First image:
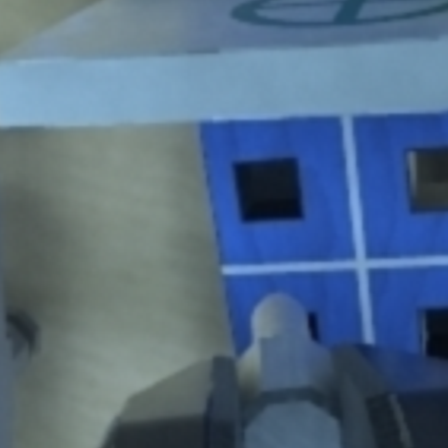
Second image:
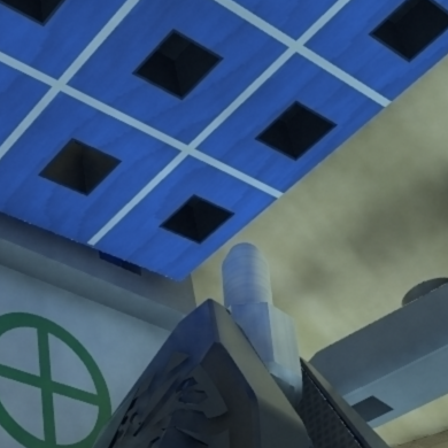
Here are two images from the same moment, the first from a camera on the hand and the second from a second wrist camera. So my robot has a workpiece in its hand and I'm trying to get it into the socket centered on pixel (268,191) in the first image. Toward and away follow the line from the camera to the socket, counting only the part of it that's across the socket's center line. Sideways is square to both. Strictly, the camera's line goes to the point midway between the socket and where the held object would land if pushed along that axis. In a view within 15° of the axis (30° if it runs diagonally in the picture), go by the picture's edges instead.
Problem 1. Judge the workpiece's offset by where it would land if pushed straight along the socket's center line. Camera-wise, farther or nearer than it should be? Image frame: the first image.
Farther

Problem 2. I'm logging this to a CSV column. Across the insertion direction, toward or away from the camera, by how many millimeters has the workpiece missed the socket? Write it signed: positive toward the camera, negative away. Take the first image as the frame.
-7.2

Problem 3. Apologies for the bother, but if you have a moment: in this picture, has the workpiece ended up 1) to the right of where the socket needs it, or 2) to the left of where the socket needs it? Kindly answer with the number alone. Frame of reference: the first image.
1

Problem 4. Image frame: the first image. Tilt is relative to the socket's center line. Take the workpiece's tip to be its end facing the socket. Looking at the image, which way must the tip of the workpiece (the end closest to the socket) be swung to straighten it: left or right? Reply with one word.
right
